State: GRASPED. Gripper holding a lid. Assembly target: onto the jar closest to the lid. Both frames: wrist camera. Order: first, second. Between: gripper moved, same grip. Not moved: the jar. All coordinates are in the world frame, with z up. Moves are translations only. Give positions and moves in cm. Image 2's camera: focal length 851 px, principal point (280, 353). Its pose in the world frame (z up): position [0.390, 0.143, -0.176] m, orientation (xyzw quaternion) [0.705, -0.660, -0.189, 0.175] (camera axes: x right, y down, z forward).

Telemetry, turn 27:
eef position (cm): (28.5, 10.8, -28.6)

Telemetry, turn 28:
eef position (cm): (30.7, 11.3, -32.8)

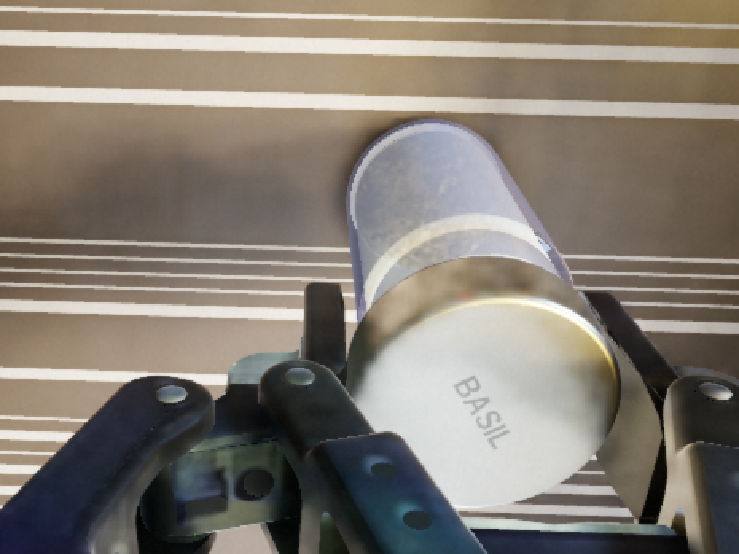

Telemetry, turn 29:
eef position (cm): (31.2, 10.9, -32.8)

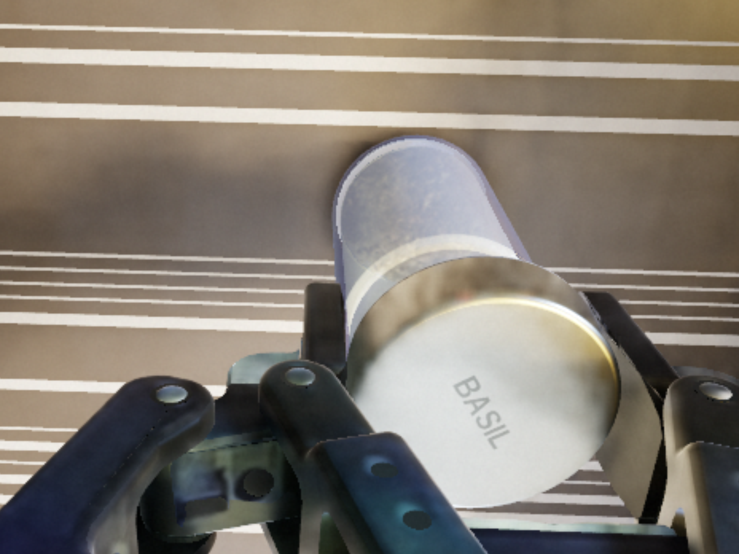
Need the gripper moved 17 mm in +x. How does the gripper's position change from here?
(1.7, 0.0, 0.0)

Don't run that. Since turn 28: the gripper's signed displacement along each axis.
(0.5, -0.4, 0.0)

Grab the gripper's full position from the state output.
(31.2, 10.9, -32.8)
